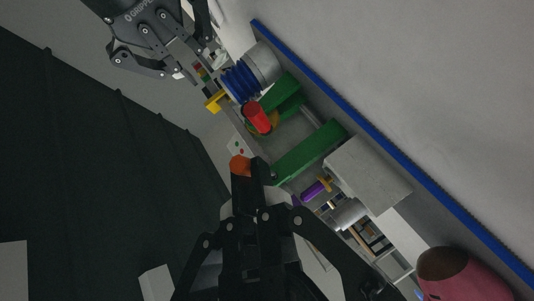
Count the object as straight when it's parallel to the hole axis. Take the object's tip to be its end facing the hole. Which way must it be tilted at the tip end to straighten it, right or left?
left
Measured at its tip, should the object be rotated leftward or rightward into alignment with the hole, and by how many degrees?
Leftward, 8.5°
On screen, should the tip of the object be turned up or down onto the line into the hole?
down
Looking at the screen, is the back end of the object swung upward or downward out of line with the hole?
downward
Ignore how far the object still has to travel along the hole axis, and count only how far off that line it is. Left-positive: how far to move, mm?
4.4 mm
